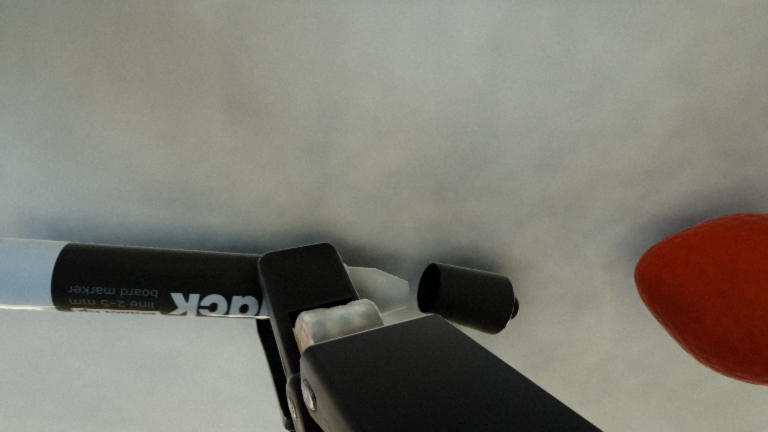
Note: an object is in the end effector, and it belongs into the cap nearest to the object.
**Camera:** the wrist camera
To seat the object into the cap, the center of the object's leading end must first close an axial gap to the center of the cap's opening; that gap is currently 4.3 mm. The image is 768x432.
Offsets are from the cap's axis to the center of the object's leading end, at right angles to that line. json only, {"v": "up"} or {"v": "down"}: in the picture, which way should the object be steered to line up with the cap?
{"v": "up"}
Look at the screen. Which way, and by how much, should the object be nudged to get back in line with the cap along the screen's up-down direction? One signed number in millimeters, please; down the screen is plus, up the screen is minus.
-3 mm
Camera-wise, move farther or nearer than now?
Nearer
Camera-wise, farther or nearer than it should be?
Farther
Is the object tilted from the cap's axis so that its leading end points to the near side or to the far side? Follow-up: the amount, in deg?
near side, 6 degrees
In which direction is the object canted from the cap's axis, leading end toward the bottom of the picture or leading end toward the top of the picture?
up
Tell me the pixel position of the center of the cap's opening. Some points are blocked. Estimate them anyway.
[428, 287]
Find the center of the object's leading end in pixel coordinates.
[405, 294]
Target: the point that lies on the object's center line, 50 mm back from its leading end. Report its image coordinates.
[233, 285]
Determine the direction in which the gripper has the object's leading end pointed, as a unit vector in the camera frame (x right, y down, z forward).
[0.97, 0.09, 0.22]
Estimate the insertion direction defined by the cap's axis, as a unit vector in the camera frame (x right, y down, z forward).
[0.92, 0.26, 0.30]
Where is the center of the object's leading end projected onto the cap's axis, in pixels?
[415, 284]
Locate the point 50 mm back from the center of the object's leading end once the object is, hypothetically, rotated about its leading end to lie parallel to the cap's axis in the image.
[238, 255]
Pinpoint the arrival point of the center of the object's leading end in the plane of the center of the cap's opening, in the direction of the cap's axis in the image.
[418, 297]
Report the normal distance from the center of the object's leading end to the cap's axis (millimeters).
7 mm
